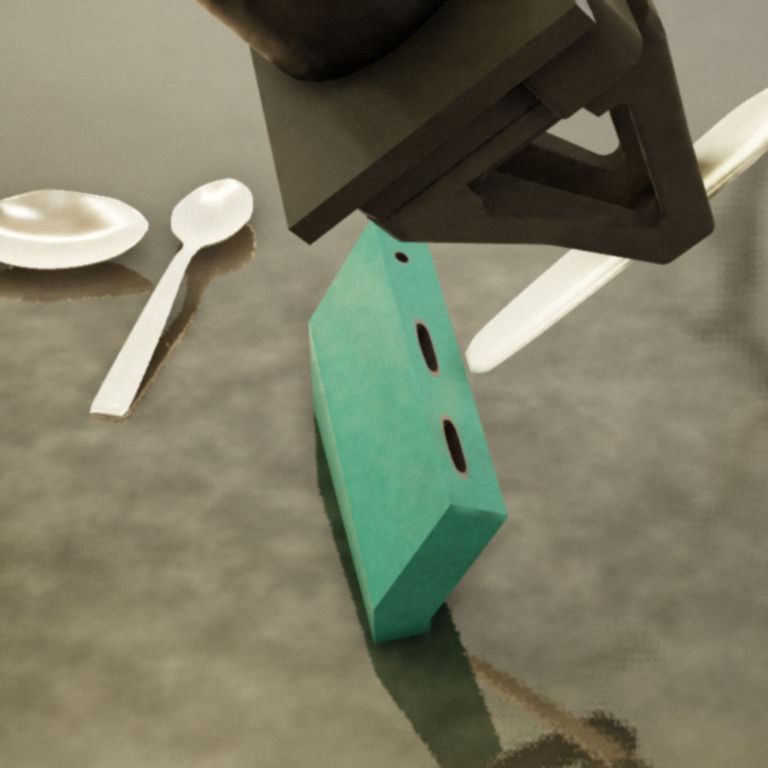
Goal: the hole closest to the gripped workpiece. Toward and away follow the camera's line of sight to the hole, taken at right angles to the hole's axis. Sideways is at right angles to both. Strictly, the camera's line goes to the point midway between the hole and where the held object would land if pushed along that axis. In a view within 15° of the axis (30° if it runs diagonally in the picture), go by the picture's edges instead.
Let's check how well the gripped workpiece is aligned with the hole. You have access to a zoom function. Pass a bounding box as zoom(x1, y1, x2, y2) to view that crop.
zoom(350, 220, 650, 520)
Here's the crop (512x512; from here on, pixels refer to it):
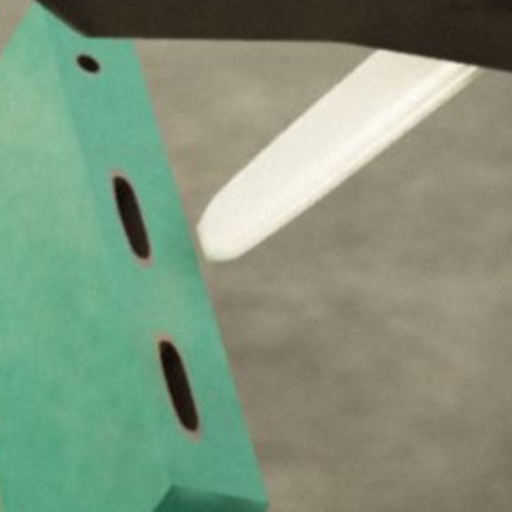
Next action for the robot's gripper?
Tilt the gripped workpiece's back end 15.9° left and 14.1° closer to the camera, pivoting on its leading end. Move the gripped workpiece 10.1 mm left. Then guide it straight in.
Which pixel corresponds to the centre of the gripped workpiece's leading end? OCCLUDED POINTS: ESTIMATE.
(201, 245)
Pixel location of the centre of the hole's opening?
(131, 217)
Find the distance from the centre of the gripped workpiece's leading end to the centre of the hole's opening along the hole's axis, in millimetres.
2.9
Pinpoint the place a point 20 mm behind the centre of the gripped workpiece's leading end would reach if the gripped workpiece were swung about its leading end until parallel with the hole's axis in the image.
(272, 143)
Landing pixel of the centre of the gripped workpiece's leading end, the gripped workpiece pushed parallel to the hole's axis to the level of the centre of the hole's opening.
(191, 260)
